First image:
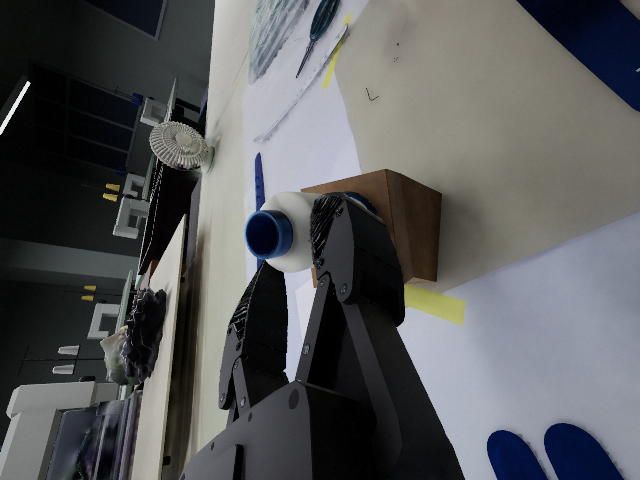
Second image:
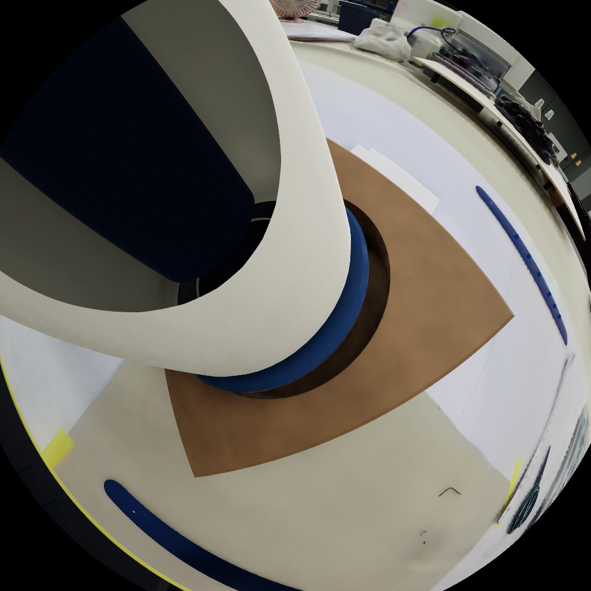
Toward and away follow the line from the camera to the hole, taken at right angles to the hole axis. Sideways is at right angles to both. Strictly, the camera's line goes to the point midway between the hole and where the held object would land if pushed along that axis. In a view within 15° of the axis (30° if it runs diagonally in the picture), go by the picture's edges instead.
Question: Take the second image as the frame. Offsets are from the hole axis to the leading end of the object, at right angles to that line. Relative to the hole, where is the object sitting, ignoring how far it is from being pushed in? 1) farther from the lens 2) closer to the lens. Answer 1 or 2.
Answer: 1

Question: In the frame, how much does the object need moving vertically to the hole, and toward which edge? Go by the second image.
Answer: 2.5 mm, toward the top edge

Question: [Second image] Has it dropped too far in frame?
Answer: Yes
